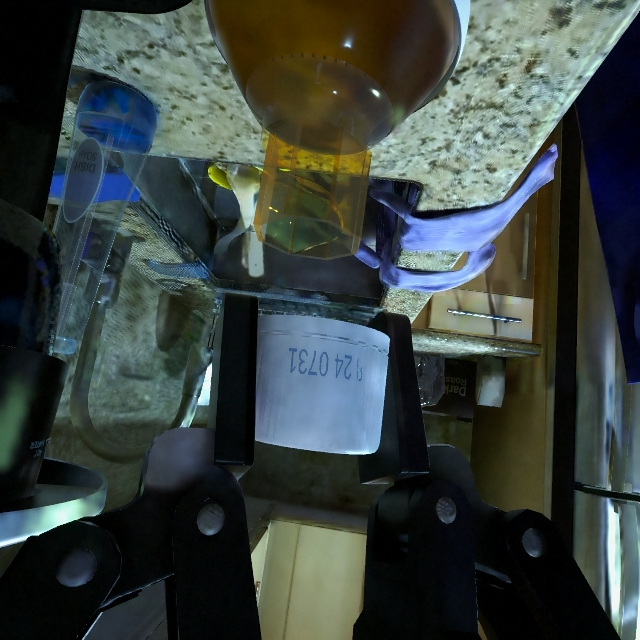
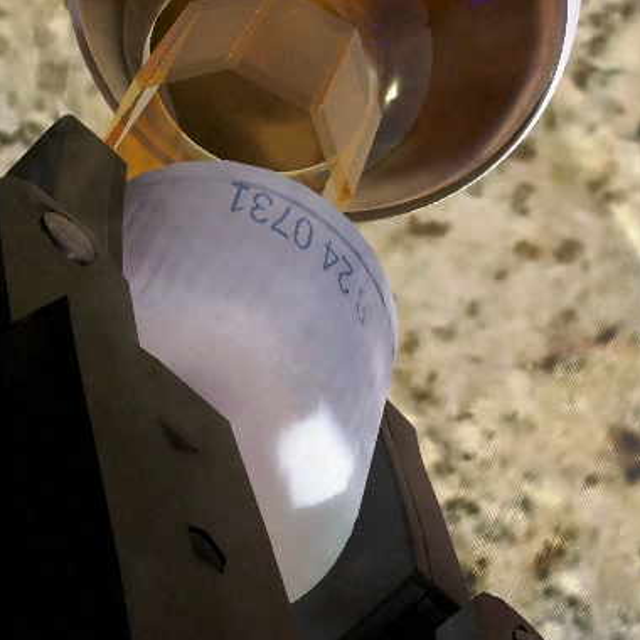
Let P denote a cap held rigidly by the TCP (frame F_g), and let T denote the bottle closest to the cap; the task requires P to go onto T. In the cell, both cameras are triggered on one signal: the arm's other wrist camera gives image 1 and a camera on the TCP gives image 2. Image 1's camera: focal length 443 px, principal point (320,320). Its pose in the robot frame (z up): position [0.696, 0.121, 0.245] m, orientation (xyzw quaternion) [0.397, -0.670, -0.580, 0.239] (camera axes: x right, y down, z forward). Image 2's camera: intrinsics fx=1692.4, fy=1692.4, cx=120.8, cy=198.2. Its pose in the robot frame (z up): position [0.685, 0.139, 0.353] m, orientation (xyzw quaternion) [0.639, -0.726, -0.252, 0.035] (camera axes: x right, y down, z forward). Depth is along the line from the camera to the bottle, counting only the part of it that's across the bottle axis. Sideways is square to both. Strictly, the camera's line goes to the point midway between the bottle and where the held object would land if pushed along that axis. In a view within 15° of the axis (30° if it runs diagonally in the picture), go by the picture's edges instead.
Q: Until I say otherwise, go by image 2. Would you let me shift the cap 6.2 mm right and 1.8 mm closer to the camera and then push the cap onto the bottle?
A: No. That move goes the wrong way. Shift the cap 6.2 mm left and 1.8 mm closer to the camera. Then push it straight on.
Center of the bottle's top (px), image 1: (307,239)
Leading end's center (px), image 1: (321,330)
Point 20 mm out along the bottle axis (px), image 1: (294,323)
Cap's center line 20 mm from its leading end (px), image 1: (309,421)
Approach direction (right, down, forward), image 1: [0.14, -0.97, 0.21]
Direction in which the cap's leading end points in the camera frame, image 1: [0.13, -0.97, 0.20]
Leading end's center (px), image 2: (223,318)
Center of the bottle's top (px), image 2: (220,177)
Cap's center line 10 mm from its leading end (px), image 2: (197,377)
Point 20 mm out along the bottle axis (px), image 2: (170,268)
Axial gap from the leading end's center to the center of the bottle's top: 20.4 mm
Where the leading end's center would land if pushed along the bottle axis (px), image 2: (269,220)
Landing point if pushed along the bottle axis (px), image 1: (333,246)
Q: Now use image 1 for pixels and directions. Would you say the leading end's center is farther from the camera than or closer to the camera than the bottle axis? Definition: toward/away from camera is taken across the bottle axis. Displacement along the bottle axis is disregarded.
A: Farther
